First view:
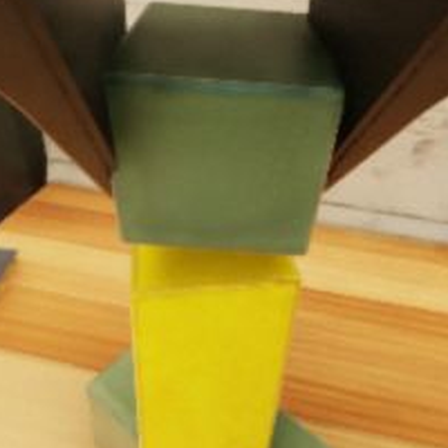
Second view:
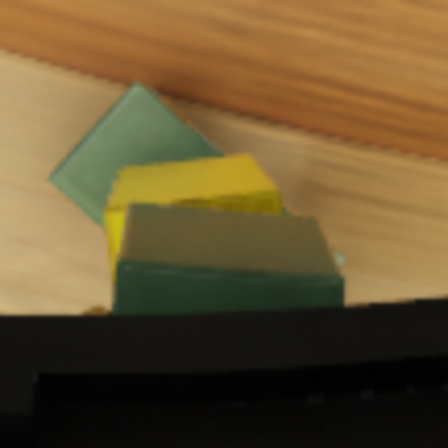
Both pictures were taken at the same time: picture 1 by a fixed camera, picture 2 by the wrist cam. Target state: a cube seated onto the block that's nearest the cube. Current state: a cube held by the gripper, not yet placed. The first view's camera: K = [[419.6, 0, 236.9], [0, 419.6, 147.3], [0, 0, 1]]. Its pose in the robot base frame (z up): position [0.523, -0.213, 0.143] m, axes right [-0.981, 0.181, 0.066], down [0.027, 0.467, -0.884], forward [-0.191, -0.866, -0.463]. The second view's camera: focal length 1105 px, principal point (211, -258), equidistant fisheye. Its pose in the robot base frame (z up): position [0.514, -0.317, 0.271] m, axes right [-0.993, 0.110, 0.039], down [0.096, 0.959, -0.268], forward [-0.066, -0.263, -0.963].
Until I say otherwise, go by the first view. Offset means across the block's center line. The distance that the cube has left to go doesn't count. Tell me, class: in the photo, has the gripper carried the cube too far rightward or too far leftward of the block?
It has carried it too far rightward.
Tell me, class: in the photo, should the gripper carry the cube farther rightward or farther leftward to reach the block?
It should carry it farther leftward.
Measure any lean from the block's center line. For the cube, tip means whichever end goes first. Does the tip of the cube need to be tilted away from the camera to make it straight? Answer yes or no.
no
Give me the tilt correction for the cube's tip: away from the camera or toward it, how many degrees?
Toward the camera, 8°
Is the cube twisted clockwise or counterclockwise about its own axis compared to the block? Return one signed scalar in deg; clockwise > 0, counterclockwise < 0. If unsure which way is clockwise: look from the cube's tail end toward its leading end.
12
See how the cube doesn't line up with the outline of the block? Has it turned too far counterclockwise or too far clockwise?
clockwise
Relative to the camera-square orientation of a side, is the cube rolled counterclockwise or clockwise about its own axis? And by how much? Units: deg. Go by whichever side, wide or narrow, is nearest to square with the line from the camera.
Clockwise, 2°
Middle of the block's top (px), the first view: (209, 229)
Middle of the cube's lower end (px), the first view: (220, 191)
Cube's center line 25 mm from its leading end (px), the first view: (227, 63)
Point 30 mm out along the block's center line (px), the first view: (215, 79)
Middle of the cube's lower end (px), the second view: (214, 296)
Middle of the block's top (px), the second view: (201, 284)
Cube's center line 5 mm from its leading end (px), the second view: (215, 307)
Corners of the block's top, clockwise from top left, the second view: (102, 208), (280, 189), (299, 355), (123, 375)
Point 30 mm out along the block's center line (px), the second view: (208, 331)
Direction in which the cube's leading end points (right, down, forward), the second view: [-0.03, 0.14, 0.99]
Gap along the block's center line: 8.8 mm
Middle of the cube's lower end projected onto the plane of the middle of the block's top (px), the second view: (212, 283)
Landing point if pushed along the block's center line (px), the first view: (217, 229)
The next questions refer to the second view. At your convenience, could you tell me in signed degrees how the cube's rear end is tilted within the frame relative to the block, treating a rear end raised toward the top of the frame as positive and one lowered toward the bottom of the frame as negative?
-8°
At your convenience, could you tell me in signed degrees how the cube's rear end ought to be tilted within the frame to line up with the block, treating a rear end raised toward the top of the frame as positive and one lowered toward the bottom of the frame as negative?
+8°
